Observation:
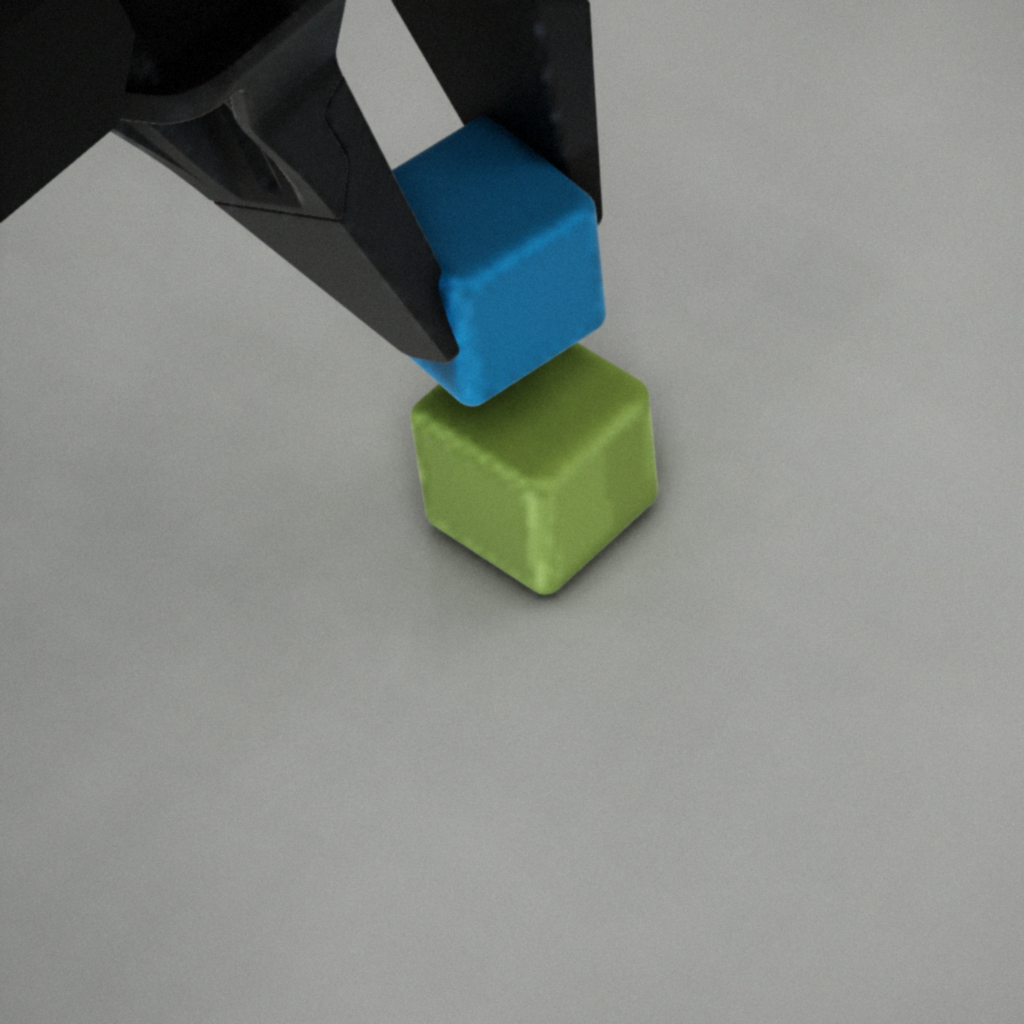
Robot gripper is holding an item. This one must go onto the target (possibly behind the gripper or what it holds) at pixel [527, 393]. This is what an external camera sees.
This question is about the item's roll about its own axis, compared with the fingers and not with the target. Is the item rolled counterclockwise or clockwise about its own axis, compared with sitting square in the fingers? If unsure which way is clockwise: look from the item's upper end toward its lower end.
Clockwise

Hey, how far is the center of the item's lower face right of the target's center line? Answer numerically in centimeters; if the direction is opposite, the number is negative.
-0.44

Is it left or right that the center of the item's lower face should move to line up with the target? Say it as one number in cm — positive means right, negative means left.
+0.44

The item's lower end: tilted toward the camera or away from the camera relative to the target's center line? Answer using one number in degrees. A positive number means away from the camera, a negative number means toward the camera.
0

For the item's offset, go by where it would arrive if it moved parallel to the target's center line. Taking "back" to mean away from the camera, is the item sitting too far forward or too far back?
too far back

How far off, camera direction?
4.6 mm too far from the camera.

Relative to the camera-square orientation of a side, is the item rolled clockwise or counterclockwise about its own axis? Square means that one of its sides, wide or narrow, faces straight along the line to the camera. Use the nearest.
Counterclockwise

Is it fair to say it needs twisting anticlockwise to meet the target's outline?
Yes

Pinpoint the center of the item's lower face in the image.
(487, 325)

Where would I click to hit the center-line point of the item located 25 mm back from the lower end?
(470, 201)

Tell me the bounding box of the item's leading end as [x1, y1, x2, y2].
[364, 235, 612, 418]

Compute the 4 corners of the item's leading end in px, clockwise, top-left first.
(364, 323), (503, 235), (612, 327), (471, 418)

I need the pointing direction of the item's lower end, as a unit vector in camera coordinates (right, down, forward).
[0.09, 0.65, 0.75]

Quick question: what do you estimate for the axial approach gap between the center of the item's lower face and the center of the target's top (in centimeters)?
1.06 cm

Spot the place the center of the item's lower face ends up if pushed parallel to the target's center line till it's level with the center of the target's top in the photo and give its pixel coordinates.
(494, 374)
